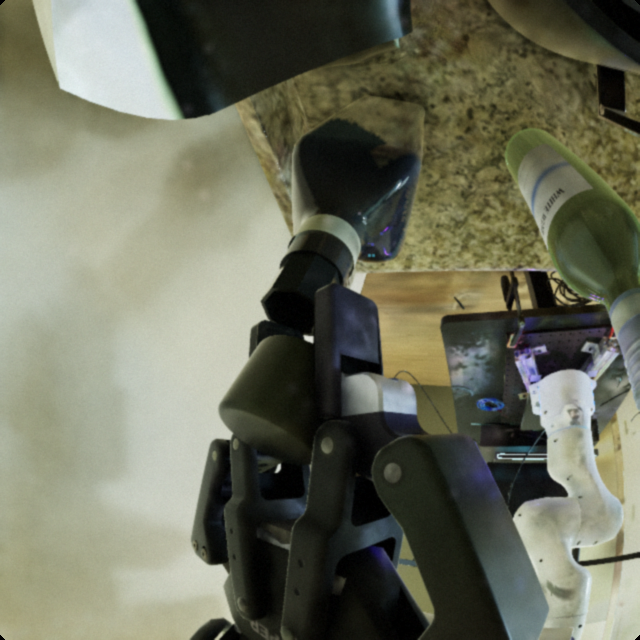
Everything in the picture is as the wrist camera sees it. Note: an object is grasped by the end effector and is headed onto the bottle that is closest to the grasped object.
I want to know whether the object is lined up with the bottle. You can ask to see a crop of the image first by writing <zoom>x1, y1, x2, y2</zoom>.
<zoom>190, 210, 450, 470</zoom>
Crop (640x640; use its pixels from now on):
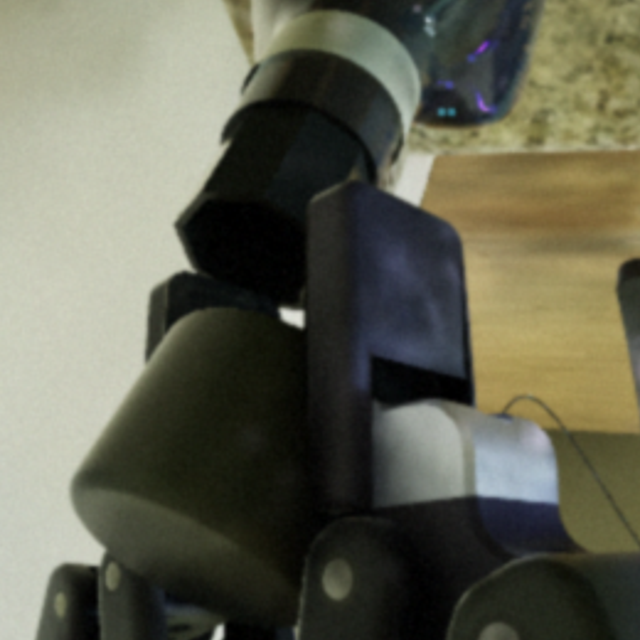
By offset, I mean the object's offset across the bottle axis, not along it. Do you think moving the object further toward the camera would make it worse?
Yes
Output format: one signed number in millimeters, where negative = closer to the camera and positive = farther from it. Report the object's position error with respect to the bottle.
-5.7
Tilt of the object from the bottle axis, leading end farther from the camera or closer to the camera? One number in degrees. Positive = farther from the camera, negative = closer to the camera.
+3
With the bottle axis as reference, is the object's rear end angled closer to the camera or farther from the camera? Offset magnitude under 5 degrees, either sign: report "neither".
neither
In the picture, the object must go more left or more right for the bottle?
More left
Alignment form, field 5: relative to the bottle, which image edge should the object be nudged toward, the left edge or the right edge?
Left edge
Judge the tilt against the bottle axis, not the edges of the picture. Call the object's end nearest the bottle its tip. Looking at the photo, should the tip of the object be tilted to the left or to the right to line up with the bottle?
To the left.
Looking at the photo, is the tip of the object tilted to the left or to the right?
To the right.
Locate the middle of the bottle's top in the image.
x=252, y=254
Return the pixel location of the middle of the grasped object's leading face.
x=275, y=396
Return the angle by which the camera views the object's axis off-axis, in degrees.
58 degrees
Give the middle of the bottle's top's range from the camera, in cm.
11.7 cm
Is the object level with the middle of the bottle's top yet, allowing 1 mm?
No
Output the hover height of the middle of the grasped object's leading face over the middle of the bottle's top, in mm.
23.9 mm
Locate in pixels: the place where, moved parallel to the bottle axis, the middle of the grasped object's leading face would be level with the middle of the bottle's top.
x=329, y=264
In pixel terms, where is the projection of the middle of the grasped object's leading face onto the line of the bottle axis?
x=190, y=380
